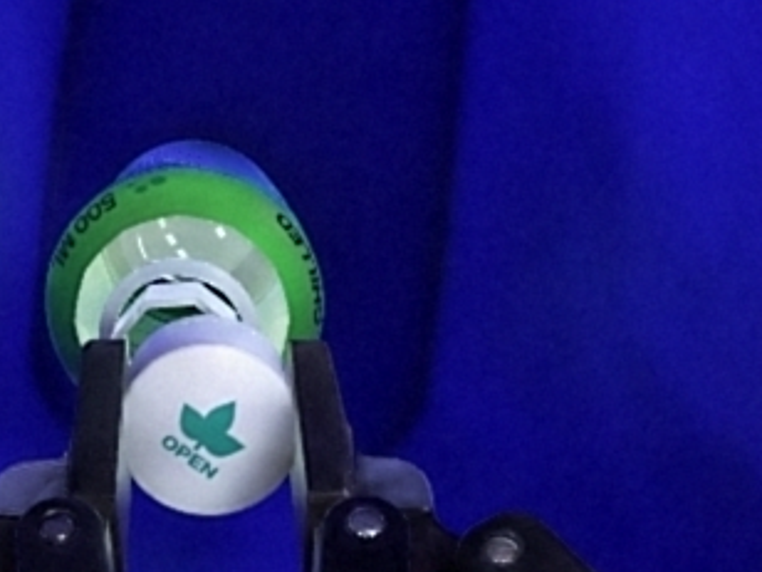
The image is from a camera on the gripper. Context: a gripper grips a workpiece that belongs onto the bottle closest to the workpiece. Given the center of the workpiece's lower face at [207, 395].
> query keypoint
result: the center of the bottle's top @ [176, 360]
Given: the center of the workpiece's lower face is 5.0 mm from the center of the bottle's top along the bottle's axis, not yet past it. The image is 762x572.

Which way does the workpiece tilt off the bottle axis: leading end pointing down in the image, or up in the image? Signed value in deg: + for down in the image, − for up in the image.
-1
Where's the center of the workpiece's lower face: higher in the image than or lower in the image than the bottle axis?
lower
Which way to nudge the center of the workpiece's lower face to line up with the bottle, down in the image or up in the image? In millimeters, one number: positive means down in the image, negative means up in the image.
-5.3
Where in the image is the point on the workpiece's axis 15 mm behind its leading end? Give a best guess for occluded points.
[208, 421]
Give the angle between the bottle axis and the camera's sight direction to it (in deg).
14
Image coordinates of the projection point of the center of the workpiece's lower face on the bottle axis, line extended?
[175, 367]
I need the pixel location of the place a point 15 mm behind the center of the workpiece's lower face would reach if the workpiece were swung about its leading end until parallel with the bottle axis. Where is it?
[207, 419]
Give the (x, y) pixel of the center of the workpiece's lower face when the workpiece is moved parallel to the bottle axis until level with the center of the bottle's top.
[207, 388]
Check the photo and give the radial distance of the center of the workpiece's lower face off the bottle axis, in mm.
7.7
